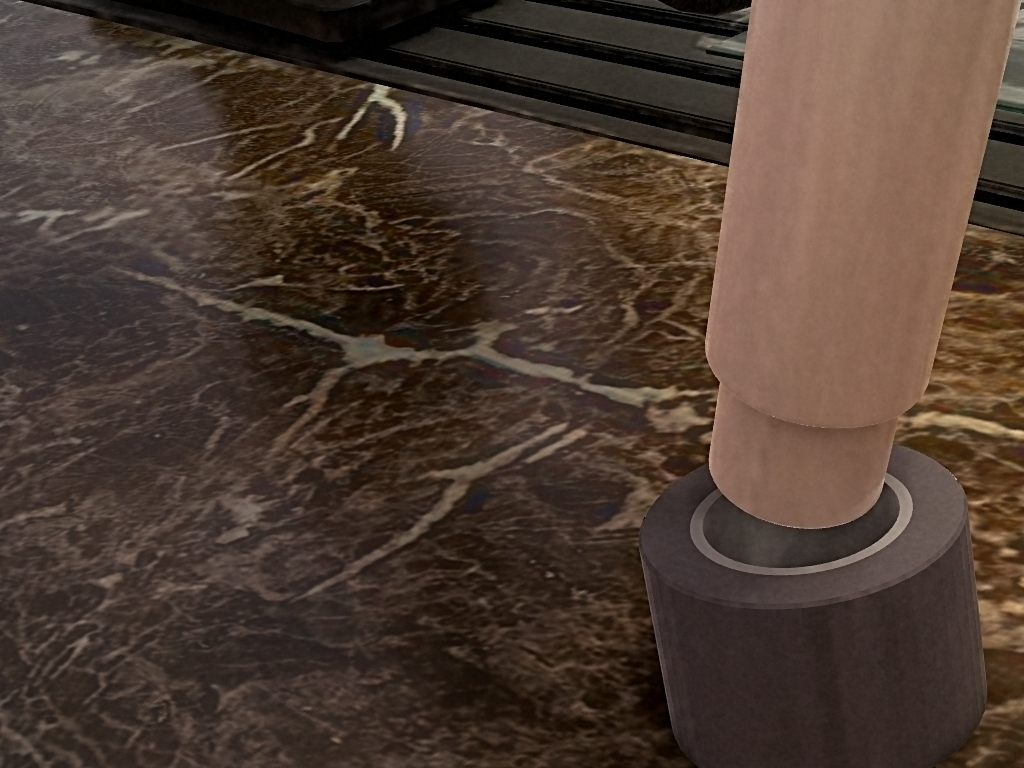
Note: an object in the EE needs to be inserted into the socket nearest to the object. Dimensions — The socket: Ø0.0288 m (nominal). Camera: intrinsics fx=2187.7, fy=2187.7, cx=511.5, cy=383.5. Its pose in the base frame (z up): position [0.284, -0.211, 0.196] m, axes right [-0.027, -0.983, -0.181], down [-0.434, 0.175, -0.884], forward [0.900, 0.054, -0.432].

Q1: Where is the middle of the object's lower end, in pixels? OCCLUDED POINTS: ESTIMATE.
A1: (794, 476)

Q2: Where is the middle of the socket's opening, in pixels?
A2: (800, 515)

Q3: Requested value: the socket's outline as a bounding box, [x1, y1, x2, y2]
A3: [703, 466, 899, 567]

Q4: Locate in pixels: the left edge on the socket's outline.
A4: (702, 528)

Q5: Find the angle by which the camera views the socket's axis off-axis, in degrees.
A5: 60°

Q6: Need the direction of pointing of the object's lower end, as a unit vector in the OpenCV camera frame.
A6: [-0.07, 0.81, 0.59]

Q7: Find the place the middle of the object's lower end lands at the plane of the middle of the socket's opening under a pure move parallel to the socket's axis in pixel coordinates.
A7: (799, 514)

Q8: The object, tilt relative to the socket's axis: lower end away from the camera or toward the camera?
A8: away

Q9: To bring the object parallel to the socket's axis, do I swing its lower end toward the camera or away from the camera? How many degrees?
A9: toward, 10°

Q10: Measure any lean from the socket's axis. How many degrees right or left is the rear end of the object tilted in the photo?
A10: 15° right.

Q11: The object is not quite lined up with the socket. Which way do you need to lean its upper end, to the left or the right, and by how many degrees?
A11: To the left, 15°

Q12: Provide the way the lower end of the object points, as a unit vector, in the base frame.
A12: [0.18, 0.24, -0.95]

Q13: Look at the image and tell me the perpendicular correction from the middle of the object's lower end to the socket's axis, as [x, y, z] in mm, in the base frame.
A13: [-0.2, 0.0, 0.0]

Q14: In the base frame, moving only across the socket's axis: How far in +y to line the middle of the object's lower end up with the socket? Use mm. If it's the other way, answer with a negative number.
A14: 0.0

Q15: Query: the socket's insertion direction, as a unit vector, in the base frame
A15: [0.00, 0.00, -1.00]

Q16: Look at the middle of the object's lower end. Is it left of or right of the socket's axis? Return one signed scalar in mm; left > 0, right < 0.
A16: +0.1
